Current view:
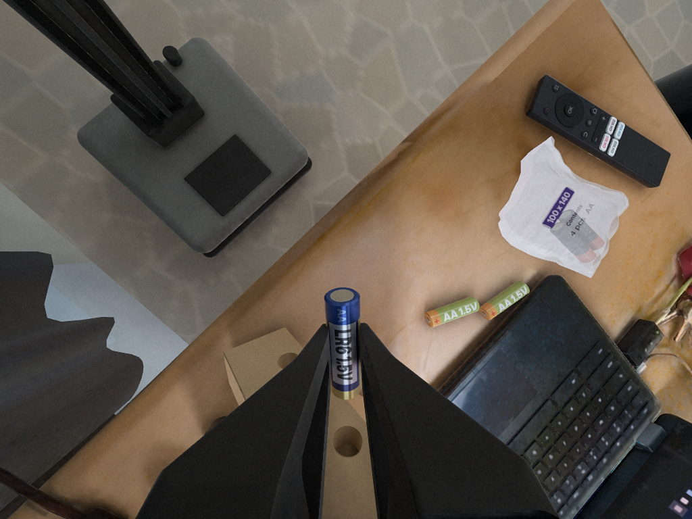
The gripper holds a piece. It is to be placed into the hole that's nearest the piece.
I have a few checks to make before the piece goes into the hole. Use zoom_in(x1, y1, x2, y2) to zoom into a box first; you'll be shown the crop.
zoom_in(200, 260, 430, 490)
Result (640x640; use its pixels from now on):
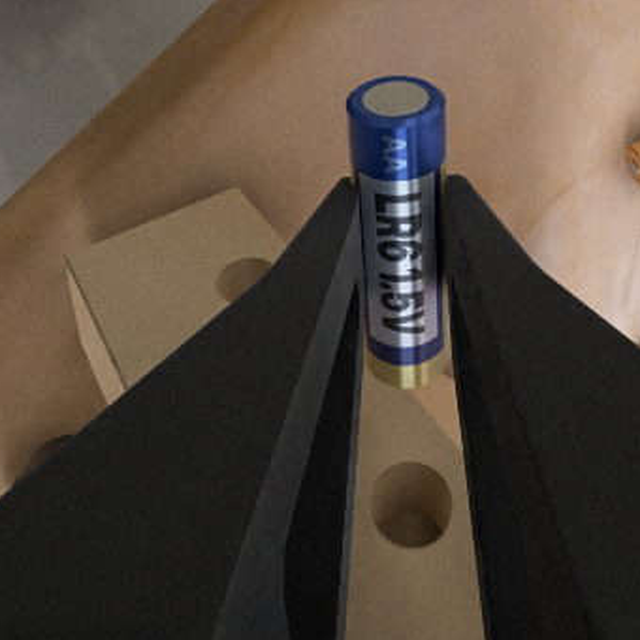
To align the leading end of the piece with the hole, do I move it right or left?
Right
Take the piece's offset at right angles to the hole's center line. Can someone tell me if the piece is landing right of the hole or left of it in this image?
It's landing left of it.
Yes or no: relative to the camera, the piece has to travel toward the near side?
Yes
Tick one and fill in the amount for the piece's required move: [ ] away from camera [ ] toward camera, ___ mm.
Toward camera, 4 mm
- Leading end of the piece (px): x=407, y=356
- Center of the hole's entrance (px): x=411, y=502
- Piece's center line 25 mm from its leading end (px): x=401, y=238
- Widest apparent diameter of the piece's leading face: 85 px
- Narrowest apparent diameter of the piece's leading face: 71 px
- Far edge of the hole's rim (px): x=413, y=461
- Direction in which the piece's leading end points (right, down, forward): [0.03, 0.92, 0.38]
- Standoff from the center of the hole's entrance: 32 mm
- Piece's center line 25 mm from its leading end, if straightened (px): x=412, y=241
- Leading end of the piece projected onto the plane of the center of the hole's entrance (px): x=401, y=477
